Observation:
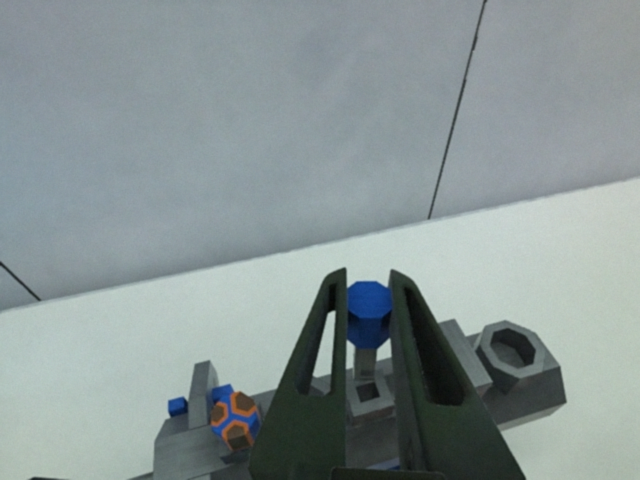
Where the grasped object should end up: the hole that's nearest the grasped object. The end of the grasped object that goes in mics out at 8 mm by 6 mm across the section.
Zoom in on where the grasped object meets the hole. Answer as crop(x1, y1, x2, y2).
crop(320, 280, 440, 400)
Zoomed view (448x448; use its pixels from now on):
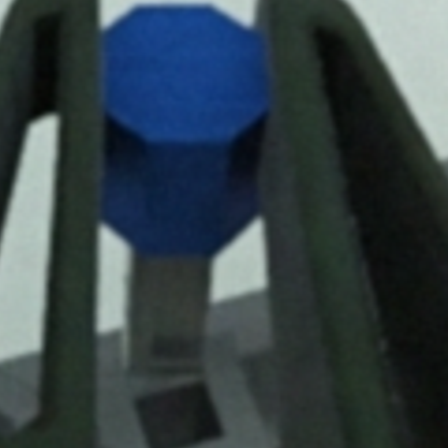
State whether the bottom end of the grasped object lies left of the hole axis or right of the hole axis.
left
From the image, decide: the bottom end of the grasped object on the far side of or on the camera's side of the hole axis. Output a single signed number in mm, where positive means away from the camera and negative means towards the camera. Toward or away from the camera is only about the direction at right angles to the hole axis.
0.4
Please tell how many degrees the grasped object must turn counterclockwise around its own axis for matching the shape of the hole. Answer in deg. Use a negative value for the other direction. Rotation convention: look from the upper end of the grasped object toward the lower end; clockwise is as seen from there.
16
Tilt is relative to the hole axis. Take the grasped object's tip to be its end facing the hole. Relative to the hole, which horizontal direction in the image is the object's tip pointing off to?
Right
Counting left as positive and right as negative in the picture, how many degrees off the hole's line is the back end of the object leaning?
3°
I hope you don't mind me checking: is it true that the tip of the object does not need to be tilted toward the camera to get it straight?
Yes
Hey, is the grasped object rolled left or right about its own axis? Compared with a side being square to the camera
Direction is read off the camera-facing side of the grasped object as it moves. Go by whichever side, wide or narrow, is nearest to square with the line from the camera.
right
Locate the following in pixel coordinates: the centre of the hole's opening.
[178, 417]
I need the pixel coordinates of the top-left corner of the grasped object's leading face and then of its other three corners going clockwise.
[122, 325], [198, 325], [204, 377], [125, 377]
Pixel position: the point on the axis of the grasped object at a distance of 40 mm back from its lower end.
[179, 82]
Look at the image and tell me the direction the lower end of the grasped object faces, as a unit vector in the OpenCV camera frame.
[0.03, 0.80, 0.60]
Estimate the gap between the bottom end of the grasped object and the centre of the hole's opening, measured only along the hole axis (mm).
15.4 mm
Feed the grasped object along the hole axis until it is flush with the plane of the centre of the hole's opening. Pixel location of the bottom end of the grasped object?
[154, 408]
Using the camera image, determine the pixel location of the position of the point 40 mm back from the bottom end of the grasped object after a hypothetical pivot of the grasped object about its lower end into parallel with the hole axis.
[191, 150]
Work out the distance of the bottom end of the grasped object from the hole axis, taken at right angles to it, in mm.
2.8 mm
